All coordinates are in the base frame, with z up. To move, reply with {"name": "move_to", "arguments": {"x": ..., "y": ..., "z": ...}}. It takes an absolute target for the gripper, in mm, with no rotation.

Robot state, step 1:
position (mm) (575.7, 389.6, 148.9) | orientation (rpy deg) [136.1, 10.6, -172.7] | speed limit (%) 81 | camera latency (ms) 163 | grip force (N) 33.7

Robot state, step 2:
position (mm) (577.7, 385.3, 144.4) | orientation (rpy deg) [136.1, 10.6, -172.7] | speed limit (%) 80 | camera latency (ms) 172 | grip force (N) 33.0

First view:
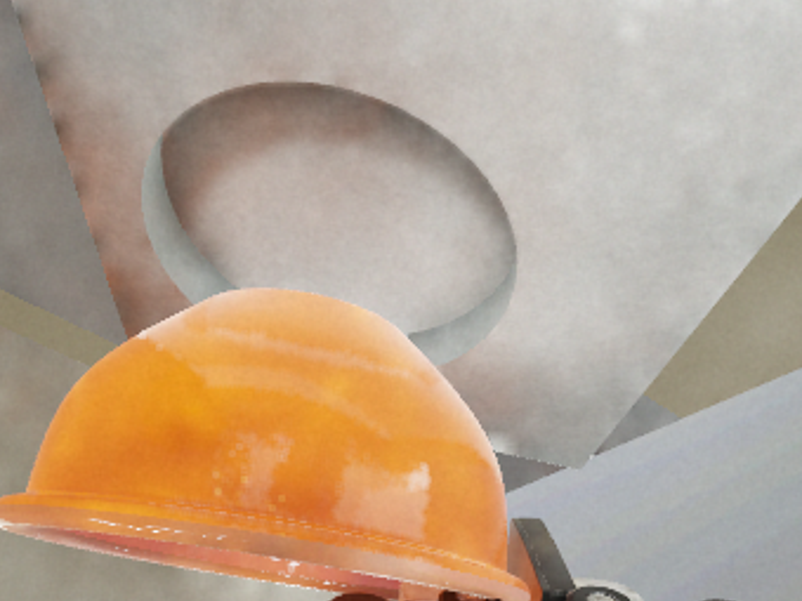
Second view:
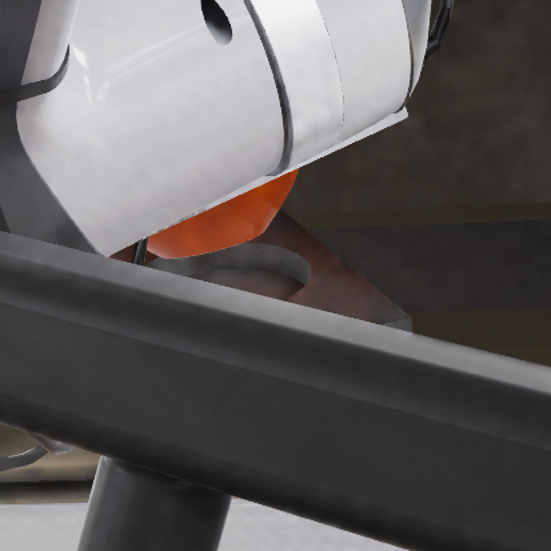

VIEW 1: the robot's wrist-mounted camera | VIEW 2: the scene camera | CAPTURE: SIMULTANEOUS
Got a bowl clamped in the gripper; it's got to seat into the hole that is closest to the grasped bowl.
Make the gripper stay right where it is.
{"name": "move_to", "arguments": {"x": 577.7, "y": 385.3, "z": 144.4}}
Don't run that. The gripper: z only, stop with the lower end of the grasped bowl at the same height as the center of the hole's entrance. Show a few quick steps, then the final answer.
Now at (577.7, 385.3, 144.4)
Move by (0.0, 0.0, -11.7)
x: 577.7 + 0.0 = 577.7
y: 385.3 + 0.0 = 385.3
z: 144.4 - 11.7 = 132.7
So: {"name": "move_to", "arguments": {"x": 577.7, "y": 385.3, "z": 132.7}}
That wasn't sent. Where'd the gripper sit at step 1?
(575.7, 389.6, 148.9)
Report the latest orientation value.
[136.1, 10.6, -172.7]
